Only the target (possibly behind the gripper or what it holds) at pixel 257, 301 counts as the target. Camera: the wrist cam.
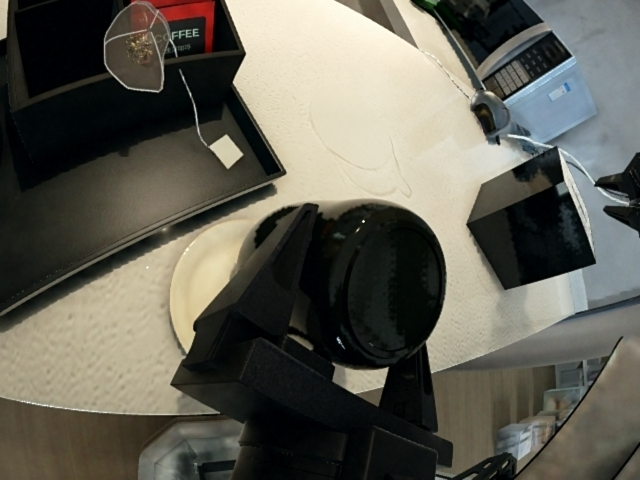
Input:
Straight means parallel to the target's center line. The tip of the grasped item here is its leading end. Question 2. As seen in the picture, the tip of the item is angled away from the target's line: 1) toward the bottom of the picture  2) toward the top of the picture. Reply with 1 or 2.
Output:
2
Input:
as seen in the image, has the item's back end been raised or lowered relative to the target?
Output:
it's been lowered.
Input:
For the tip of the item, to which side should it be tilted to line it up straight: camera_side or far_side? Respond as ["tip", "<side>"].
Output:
["tip", "camera_side"]
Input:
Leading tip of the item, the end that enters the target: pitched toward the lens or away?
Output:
Away
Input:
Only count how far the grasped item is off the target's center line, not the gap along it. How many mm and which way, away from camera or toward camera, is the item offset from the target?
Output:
29.5 mm away from the camera.
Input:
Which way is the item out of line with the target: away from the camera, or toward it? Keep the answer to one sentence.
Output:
It is out of line away from the camera.
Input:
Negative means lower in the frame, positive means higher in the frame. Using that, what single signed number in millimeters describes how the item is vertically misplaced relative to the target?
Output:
+6.4 mm
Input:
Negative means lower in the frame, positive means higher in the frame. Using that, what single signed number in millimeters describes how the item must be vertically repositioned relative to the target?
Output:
-6.4 mm
